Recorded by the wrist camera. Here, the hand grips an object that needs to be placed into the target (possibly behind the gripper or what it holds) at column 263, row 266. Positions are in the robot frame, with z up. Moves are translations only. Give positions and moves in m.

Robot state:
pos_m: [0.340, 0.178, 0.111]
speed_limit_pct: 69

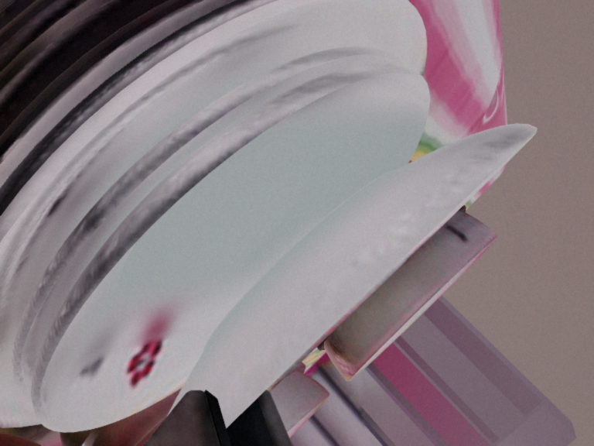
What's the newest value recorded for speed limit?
69%
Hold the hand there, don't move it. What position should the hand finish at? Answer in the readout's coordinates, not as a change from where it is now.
[0.340, 0.178, 0.111]
